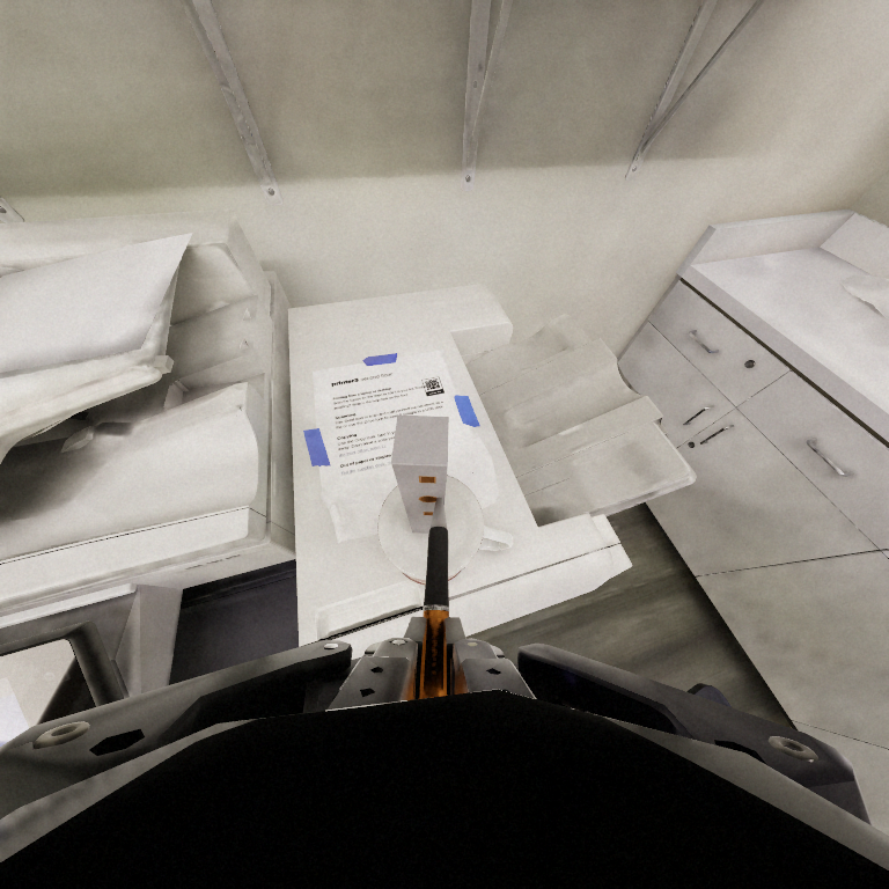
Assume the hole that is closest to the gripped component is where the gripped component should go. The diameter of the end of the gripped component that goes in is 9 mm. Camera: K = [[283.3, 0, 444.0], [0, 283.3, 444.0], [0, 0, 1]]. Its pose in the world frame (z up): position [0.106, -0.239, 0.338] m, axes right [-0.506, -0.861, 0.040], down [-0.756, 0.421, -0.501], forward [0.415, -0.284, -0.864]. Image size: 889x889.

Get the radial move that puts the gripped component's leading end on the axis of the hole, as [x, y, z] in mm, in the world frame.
[3.3, 5.4, -2.8]

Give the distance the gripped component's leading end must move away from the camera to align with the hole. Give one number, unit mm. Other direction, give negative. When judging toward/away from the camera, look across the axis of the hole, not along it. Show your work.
Leading end at (439, 498), hole at (428, 499)
Gap along the axis ≈ 0.3 mm
Pushed straight in, it lands at (439, 498)
Its miss has a component of 1.7 px nearer to the camera
Scale that way ≈ 0.58 px/mm
Offset = 1.7 / 0.58 = 2.9 mm
Answer: 2.9

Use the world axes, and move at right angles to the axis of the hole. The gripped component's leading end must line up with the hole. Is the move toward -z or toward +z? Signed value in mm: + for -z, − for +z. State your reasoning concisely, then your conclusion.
Move to the right ≈ -6.3 mm, along [-0.53, -0.85, -0.01]
Move further from the camera ≈ 2.9 mm, along [0.00, 0.01, -1.00]
z: -6.3 × -0.01 + 2.9 × -1.0 = -2.8 mm
Answer: 2.8

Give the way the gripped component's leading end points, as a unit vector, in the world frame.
[0.84, -0.52, -0.12]

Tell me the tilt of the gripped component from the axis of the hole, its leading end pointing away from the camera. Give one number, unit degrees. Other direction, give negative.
7

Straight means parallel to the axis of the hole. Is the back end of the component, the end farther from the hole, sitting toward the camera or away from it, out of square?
Toward the camera

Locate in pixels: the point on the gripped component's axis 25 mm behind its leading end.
(438, 542)

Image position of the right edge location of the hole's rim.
(437, 499)

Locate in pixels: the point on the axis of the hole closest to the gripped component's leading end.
(428, 499)
